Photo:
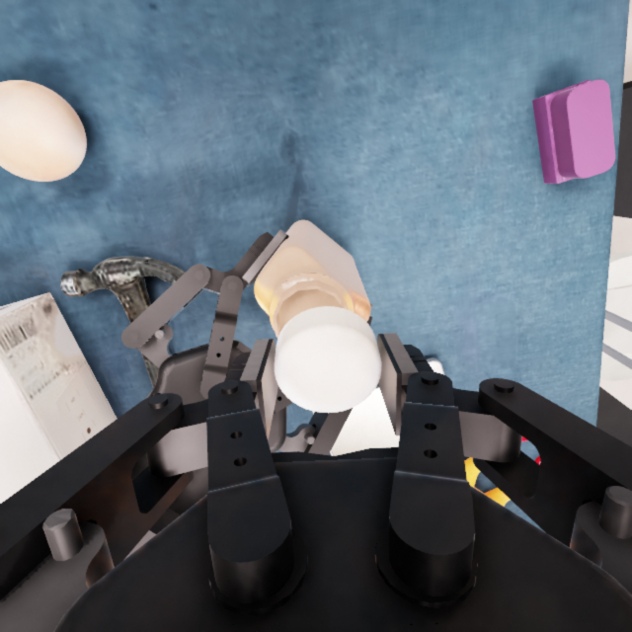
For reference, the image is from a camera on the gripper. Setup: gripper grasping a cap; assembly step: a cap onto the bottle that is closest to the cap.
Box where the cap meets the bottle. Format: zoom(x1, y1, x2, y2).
zoom(250, 250, 430, 430)
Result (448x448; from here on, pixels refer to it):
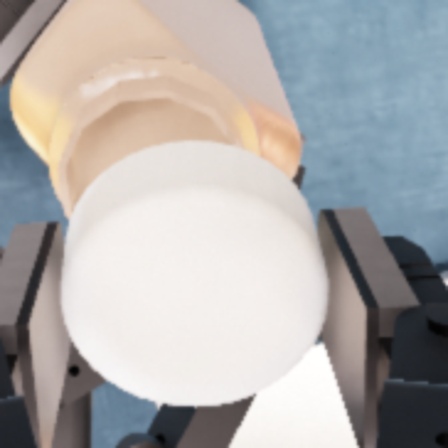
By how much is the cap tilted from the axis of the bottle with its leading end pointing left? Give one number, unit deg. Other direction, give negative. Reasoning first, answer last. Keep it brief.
Leading end at (192, 249)
10 mm back along its center line: (194, 287)
If it were straight, that would be at (193, 276)
The difference has a component of 1.0 px right
At about 6.53 px/mm, that's 1.0 / 6.53 = 0.2 mm
Its tail end leans asin(0.2 / 10) = 1° that way, so its leading end points left
=> 1
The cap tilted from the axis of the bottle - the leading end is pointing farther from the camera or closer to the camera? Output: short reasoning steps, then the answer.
Leading end at (192, 249)
10 mm back along its center line: (194, 287)
If it were straight, that would be at (193, 276)
The difference has a component of 10.7 px farther from the camera
At about 5.91 px/mm, that's 10.7 / 5.91 = 1.8 mm
Its tail end leans asin(1.8 / 10) = 10° that way, so its leading end points closer to the camera
=> Closer
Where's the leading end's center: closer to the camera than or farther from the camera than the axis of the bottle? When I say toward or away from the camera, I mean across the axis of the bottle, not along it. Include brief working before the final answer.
Leading end at (192, 249), bottle at (153, 181)
Gap along the axis ≈ 24.2 mm
Pushed straight on, it lands at (190, 196)
Its miss has a component of 14.0 px farther from the camera
Scale that way ≈ 5.06 px/mm
Offset = 14.0 / 5.06 = 2.8 mm
=> Farther
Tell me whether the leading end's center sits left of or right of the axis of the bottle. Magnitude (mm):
Right, 6.8 mm
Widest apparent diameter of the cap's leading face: 250 px
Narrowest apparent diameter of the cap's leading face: 208 px
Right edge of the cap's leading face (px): (318, 249)
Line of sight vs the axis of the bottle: 20 deg
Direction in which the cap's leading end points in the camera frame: [-0.01, -0.50, 0.87]
